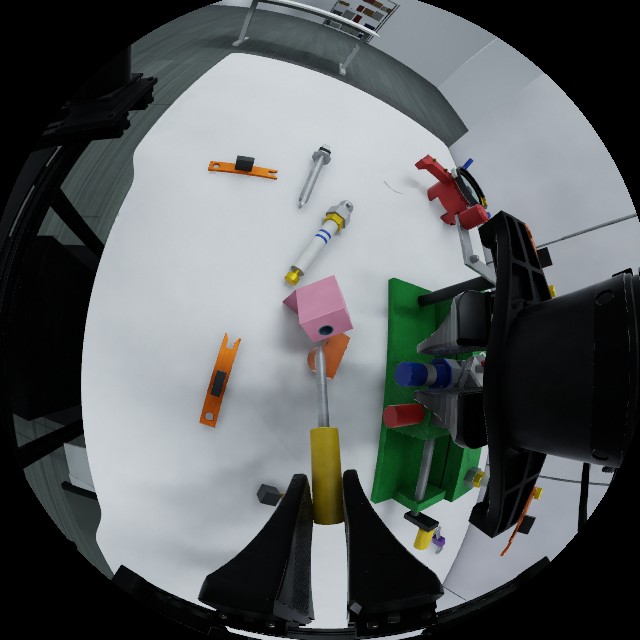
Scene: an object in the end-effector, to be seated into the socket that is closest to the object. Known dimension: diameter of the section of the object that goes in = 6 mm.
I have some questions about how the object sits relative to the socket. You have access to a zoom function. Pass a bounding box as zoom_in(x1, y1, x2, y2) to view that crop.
zoom_in(270, 310, 370, 410)
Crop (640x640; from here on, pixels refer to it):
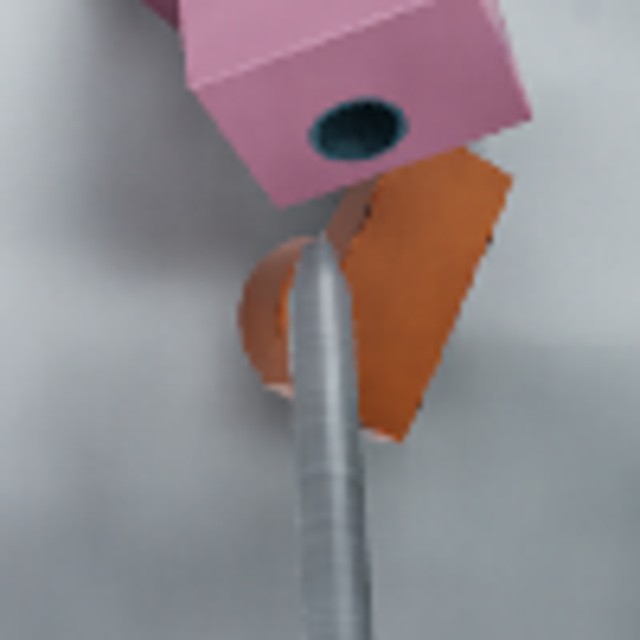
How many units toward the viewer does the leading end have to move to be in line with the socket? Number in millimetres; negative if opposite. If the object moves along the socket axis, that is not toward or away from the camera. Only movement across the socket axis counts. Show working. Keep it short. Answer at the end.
Leading end at [316, 242], socket at [358, 131]
Gap along the axis ≈ 9.3 mm
Pushed straight in, it lands at [303, 168]
Its miss has a component of 26.9 px away from the viewer
Scale that way ≈ 6.18 px/mm
Offset = 26.9 / 6.18 = 4.4 mm
Answer: 4.4
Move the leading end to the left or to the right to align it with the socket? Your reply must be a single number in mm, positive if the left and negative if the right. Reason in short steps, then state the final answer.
Leading end at [316, 242], socket at [358, 131]
Gap along the axis ≈ 9.3 mm
Pushed straight in, it lands at [303, 168]
Its miss has a component of 60.9 px to the left
Scale that way ≈ 10.0 px/mm
Offset = 60.9 / 10.0 = 6.1 mm
Answer: -6.1
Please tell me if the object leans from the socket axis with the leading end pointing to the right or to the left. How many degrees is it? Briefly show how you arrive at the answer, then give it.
Leading end at [316, 242]
30 mm back along its center line: [332, 533]
If it were straight, that would be at [365, 521]
The difference has a component of 35.4 px to the left
At about 11.52 px/mm, that's 35.4 / 11.52 = 3.1 mm
Its rear end leans asin(3.1 / 30) = 6° that way, so its leading end points to the right
Answer: 6 degrees right
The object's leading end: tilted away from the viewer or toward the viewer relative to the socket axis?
toward
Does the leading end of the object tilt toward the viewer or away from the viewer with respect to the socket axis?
toward
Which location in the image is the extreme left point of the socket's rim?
[316, 139]
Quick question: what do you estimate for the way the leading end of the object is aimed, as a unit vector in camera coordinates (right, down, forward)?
[-0.05, -0.79, 0.62]
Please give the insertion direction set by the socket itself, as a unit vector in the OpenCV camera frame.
[-0.14, -0.73, 0.66]
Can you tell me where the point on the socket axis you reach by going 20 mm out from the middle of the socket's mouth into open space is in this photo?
[393, 299]
